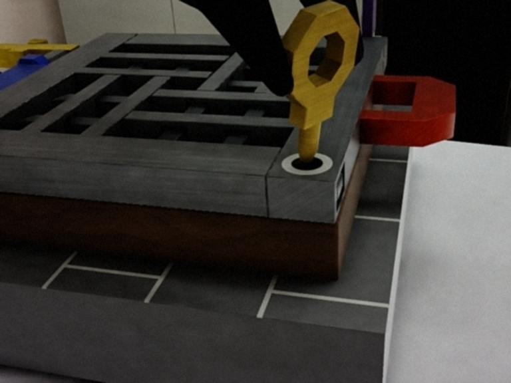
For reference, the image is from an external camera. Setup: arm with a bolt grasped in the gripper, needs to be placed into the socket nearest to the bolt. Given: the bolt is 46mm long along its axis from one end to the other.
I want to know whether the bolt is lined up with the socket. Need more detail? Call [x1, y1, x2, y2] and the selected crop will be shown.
[240, 70, 390, 220]
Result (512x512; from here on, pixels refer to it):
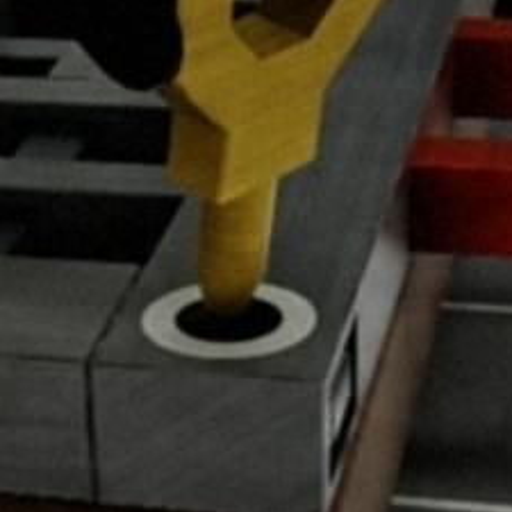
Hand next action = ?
Swing the bolt's tail end 6° left and 7° farther from the camera, pivoting on its lower end. Shift the bolt 1 mm farther from the camera. Then guide it straight in.
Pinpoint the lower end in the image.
(225, 306)
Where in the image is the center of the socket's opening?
(228, 318)
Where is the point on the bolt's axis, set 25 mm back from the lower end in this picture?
(255, 42)
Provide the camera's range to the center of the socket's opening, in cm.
18.2 cm
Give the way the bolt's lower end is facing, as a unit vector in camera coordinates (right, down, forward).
[-0.05, 0.81, 0.59]
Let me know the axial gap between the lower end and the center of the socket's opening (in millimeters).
2 mm
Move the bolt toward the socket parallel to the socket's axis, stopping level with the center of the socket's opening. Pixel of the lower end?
(225, 323)
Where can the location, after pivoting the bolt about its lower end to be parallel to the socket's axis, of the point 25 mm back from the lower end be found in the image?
(219, 26)
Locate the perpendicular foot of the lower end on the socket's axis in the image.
(228, 302)
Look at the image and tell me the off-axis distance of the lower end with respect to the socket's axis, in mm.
1 mm
